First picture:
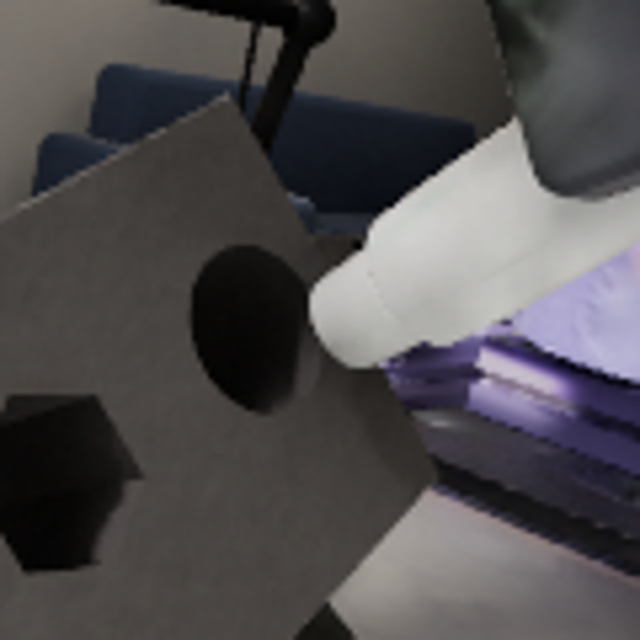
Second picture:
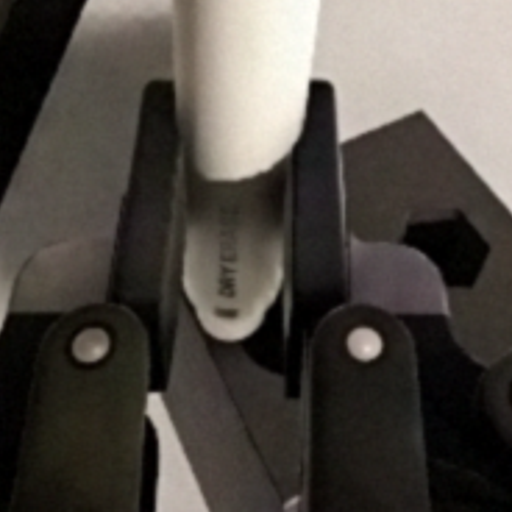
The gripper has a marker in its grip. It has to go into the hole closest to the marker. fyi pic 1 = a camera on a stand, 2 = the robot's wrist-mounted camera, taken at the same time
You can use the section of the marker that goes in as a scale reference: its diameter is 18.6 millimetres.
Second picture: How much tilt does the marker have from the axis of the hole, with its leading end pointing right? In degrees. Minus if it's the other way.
-0.9

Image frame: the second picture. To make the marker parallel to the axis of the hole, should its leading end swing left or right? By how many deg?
right, 0.9°

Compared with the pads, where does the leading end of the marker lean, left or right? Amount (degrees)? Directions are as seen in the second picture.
left, 0.2°

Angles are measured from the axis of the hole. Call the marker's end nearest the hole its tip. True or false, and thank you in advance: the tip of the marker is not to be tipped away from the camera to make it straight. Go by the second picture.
True

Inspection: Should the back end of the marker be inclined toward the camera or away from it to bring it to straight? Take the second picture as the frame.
The back end should be inclined 10.3° away from the camera.
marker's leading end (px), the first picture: [345, 323]
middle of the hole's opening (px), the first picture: [259, 328]
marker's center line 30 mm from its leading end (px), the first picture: [516, 218]
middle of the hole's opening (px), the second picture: [292, 319]
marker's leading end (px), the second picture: [231, 306]
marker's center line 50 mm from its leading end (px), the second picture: [237, 167]
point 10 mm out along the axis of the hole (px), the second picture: [294, 287]
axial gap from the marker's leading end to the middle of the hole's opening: 3.7 mm
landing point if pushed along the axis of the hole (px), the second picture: [231, 317]
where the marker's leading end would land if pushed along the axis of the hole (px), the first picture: [325, 330]

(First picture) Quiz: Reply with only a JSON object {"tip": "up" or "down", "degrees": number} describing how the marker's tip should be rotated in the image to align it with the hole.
{"tip": "up", "degrees": 10.1}
